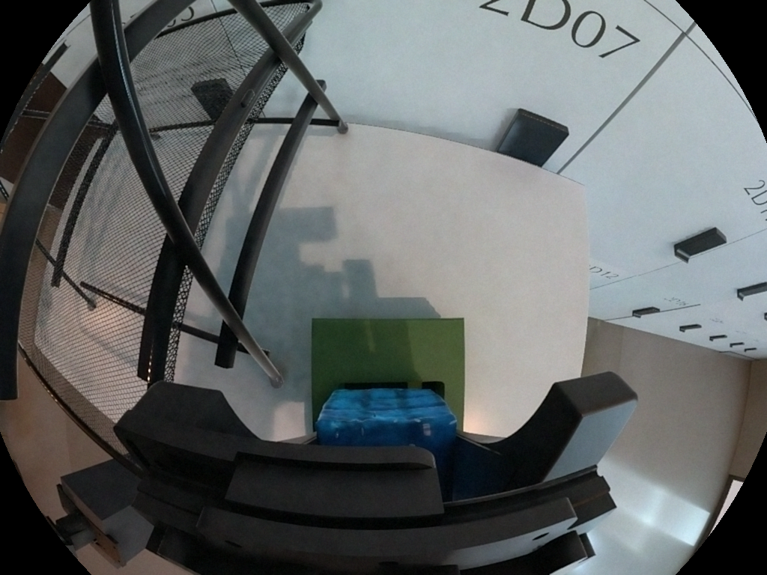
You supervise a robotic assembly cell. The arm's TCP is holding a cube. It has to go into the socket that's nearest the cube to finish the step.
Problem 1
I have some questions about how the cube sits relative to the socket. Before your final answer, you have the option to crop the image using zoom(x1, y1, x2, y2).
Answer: zoom(290, 320, 520, 550)
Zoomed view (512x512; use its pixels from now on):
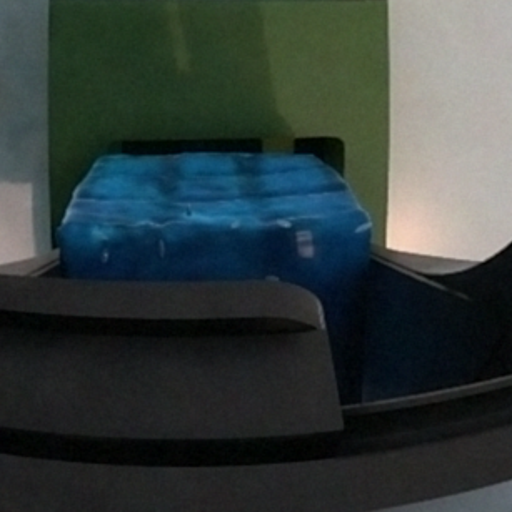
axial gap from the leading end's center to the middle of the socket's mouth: 3 mm
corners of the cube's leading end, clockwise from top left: (97, 152), (317, 148), (314, 332), (107, 337)
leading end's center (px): (209, 250)
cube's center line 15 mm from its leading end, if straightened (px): (209, 268)
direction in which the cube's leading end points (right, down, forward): [-0.02, 0.15, 0.99]
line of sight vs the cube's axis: 20.6 degrees
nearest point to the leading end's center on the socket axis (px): (227, 249)

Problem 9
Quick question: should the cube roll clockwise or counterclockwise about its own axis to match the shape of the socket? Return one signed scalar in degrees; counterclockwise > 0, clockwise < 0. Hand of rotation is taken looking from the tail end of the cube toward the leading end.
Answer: -0.8
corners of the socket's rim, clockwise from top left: (107, 137), (344, 135), (338, 335), (113, 338)

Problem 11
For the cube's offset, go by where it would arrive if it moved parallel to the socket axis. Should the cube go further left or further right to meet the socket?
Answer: right

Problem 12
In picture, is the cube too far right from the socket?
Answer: No
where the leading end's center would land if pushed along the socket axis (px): (209, 246)
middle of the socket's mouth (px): (226, 245)

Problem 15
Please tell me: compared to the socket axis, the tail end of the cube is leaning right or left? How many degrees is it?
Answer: 0.3 degrees right
